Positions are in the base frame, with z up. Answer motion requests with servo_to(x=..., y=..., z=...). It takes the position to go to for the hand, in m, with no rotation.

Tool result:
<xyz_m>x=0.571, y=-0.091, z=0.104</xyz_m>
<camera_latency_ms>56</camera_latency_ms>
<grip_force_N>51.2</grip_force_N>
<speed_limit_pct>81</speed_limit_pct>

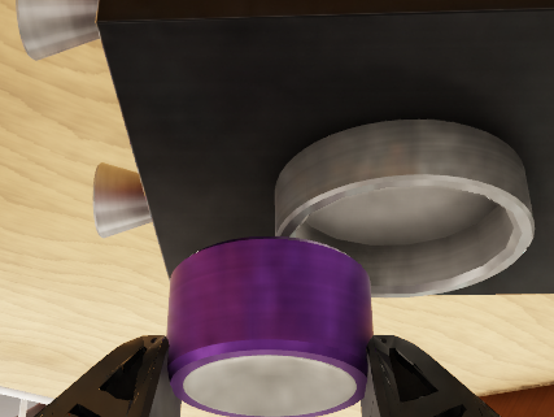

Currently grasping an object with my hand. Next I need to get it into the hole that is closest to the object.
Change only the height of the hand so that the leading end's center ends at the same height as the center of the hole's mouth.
servo_to(x=0.571, y=-0.091, z=0.101)
